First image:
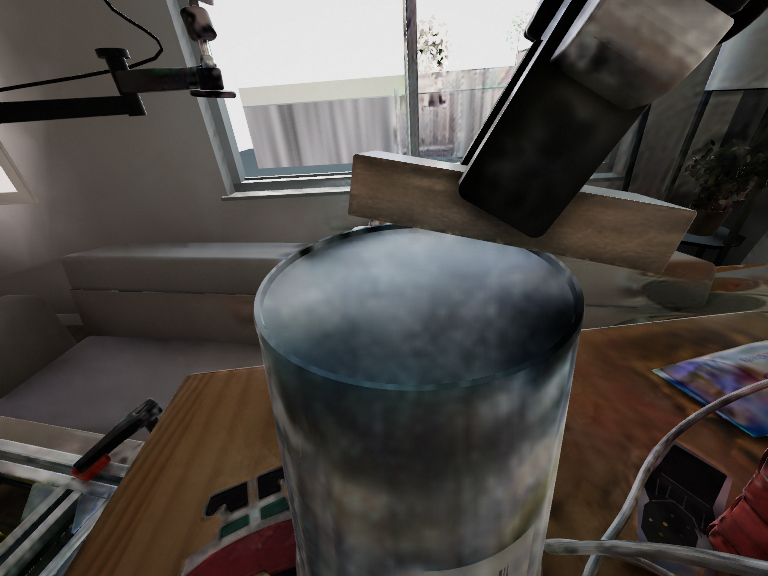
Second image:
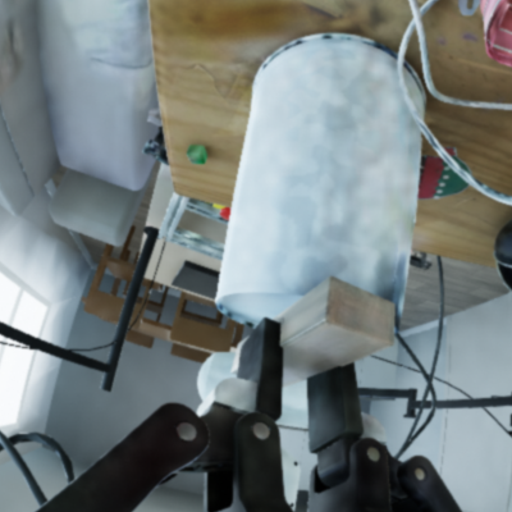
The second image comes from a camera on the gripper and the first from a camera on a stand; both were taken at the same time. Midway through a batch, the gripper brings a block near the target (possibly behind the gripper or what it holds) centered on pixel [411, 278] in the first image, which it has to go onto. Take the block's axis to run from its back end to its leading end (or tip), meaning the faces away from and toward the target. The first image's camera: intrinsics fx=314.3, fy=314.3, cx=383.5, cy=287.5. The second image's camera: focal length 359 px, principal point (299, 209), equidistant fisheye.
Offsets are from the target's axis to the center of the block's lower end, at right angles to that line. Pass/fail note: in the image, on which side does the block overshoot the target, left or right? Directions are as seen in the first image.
Right
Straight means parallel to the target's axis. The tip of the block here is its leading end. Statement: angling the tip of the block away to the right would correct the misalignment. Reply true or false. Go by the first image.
true
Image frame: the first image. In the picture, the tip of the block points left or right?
left
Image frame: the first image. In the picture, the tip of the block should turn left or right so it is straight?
right
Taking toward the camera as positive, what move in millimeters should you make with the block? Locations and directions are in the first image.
11.6 mm
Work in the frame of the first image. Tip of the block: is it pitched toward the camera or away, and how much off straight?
Toward, 6°
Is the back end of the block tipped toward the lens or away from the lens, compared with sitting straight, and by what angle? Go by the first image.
Away from the lens, 6°
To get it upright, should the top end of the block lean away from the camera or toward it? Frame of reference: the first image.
toward
